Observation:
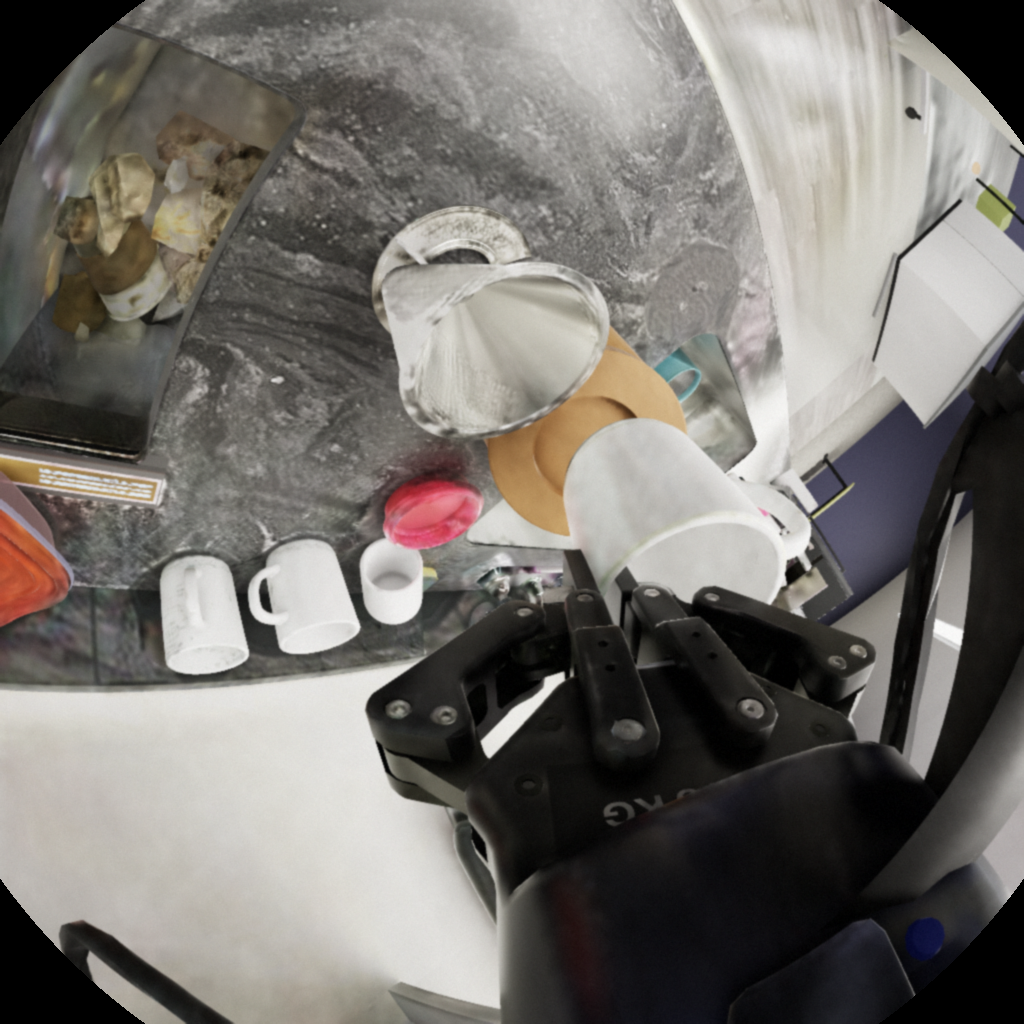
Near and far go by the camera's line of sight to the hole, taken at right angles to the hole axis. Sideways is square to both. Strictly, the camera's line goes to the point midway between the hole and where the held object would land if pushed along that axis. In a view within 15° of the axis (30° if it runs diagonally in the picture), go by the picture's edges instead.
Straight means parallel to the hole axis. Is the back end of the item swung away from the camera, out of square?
Yes

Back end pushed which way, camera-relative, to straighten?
Toward the camera.

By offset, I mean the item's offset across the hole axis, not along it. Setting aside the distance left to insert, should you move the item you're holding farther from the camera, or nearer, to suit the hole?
Farther

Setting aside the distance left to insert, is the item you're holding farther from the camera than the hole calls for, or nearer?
Nearer

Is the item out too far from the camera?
No

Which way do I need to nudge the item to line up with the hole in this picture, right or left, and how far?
Left, 15 mm

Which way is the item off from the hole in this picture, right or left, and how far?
Right, 15 mm

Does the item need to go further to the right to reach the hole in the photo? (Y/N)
N
